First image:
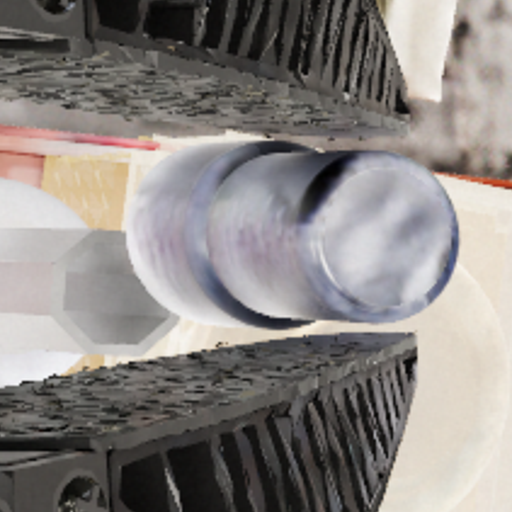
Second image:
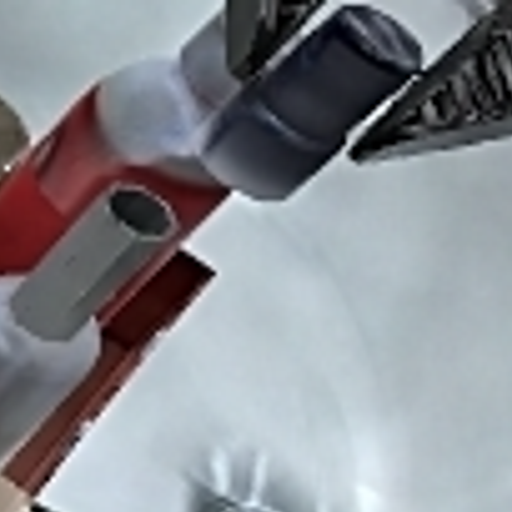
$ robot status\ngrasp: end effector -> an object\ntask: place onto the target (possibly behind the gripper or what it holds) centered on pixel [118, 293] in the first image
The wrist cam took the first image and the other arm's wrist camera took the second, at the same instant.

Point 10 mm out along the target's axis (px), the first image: (158, 295)
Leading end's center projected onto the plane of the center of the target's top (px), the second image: (168, 236)
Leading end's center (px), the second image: (244, 162)
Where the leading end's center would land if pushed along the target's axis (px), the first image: (131, 233)
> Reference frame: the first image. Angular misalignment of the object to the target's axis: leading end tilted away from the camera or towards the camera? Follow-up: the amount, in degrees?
Away, 1°
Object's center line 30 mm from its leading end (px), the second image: (363, 54)
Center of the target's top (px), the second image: (139, 211)
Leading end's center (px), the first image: (221, 234)
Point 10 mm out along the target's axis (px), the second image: (173, 177)
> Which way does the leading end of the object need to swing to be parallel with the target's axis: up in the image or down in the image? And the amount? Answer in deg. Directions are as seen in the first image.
0°
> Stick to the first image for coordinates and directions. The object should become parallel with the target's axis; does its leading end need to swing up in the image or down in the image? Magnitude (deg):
0°
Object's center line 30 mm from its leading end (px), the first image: (362, 236)
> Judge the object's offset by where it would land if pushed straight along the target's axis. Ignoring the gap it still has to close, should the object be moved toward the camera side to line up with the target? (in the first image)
Yes
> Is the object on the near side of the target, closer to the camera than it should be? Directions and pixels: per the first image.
No
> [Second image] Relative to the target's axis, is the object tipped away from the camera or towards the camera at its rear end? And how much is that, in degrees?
Away, 1°
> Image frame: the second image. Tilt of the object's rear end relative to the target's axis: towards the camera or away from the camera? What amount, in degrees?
Away, 1°
